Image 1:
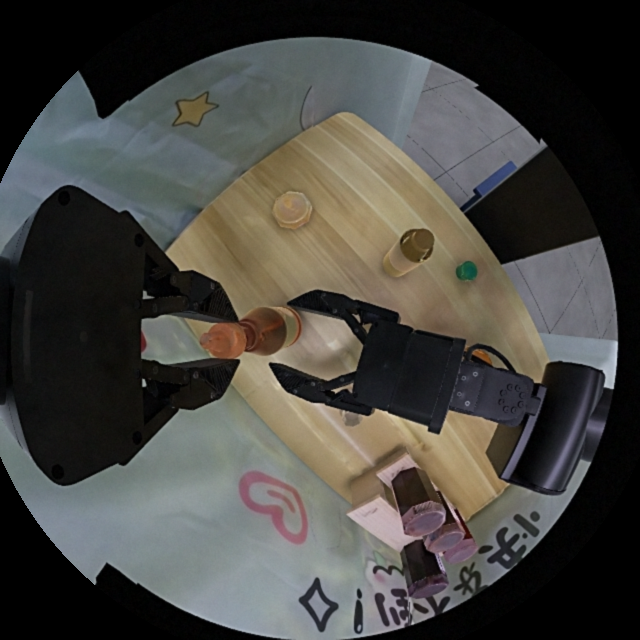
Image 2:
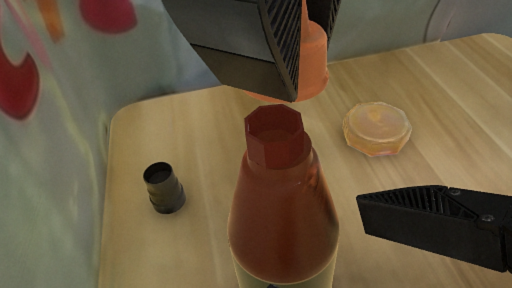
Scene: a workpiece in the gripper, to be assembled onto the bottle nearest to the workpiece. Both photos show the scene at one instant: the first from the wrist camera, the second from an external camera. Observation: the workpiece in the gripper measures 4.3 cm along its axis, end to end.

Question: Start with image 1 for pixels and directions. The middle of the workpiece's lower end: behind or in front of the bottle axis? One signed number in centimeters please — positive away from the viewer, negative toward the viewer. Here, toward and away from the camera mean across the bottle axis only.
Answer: -0.4
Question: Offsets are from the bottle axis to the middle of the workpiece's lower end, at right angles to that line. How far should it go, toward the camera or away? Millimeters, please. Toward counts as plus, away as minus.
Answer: -4 mm
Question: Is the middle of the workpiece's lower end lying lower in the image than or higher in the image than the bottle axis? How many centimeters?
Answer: 0.1 cm higher
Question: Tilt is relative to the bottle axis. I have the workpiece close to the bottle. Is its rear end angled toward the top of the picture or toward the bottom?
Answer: Top
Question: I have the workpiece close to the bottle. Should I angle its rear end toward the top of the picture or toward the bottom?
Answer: Bottom
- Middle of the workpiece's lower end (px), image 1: (229, 340)
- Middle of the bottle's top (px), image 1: (236, 339)
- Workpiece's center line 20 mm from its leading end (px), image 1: (218, 340)
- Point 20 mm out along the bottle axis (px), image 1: (227, 342)
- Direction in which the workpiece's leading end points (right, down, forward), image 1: [0.08, 0.08, 0.99]
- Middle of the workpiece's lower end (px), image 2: (282, 78)
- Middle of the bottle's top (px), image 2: (273, 123)
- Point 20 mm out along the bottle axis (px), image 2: (271, 83)
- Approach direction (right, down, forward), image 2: [0.08, 0.69, 0.72]
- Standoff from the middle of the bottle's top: 2.2 cm
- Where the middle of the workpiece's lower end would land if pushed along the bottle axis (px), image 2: (284, 123)
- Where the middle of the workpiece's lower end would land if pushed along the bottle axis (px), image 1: (239, 337)
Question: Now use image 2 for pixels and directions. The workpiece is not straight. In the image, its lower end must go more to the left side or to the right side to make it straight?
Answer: right
